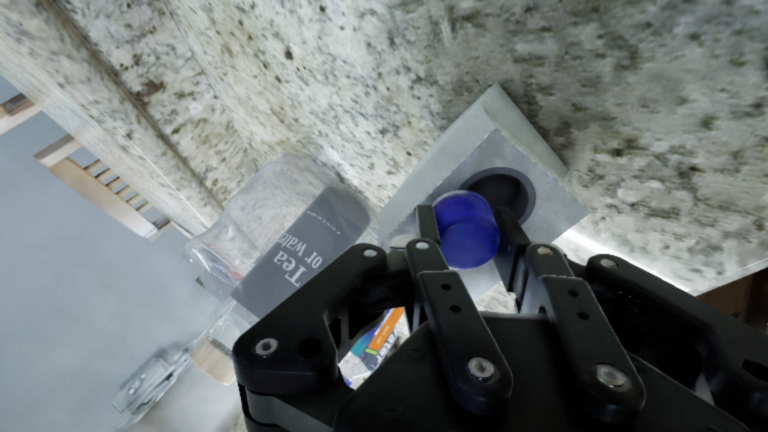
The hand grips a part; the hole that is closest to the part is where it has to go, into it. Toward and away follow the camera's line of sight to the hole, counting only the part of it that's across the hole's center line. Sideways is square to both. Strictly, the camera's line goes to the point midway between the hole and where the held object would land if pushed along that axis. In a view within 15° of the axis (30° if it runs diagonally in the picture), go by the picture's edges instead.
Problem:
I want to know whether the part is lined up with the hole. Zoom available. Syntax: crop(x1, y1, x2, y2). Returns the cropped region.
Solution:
crop(330, 130, 530, 330)
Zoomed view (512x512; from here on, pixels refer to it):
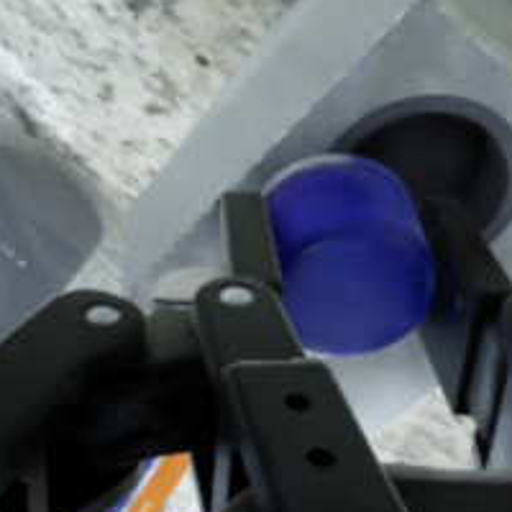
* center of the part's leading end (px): (329,225)
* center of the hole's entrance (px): (419,190)
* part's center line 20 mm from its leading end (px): (345,286)
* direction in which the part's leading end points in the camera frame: [0.05, -0.52, 0.85]
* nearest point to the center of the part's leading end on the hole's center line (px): (421,195)
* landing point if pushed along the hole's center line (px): (328,219)

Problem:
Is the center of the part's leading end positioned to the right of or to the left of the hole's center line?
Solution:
left

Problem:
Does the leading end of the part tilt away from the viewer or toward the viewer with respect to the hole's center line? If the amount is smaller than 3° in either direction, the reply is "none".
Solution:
none

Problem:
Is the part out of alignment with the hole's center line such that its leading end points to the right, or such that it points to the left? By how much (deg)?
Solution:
0°

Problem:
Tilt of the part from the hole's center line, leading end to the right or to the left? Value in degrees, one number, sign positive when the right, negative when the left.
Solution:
0
